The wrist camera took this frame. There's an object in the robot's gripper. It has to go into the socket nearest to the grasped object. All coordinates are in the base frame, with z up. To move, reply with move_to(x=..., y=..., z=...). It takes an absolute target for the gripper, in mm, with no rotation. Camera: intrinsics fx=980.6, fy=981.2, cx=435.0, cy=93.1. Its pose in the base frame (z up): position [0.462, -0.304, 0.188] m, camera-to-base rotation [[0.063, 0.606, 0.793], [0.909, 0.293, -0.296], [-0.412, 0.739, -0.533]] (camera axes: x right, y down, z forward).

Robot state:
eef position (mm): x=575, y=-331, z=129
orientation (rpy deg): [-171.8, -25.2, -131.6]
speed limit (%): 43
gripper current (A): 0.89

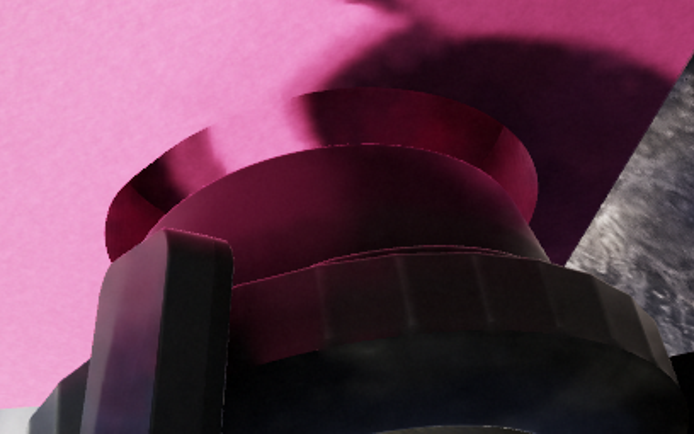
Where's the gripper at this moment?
x=575, y=-331, z=129
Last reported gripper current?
0.89 A
